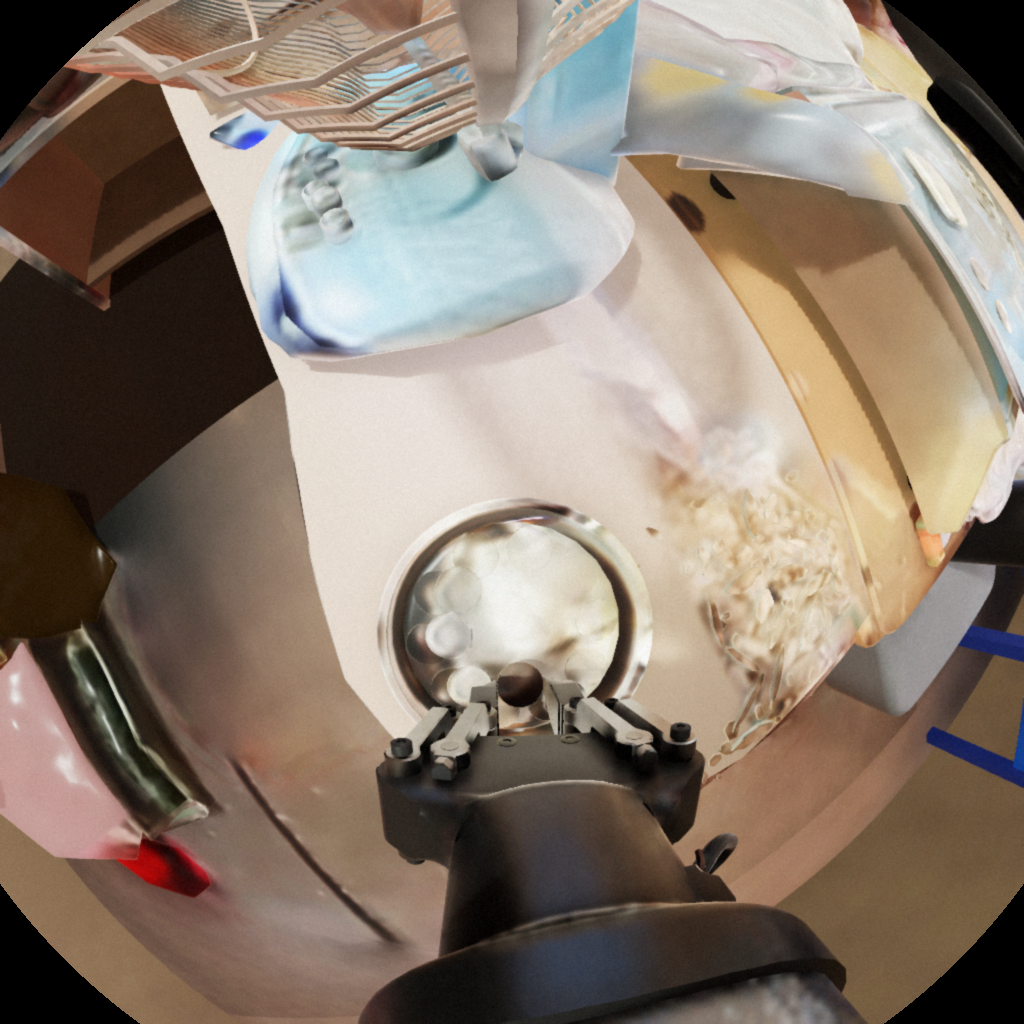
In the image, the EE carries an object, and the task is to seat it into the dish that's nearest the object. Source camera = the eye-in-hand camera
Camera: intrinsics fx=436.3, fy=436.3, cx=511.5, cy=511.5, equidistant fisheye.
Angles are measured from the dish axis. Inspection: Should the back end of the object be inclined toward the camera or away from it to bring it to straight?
The back end should be inclined 10° away from the camera.
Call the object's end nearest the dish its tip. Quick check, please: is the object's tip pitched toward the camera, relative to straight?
No
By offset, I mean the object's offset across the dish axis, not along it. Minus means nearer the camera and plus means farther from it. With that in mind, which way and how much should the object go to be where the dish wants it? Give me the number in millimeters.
-22.9 mm
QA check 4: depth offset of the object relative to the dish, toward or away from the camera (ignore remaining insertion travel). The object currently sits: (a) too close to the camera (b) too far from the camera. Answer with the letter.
b
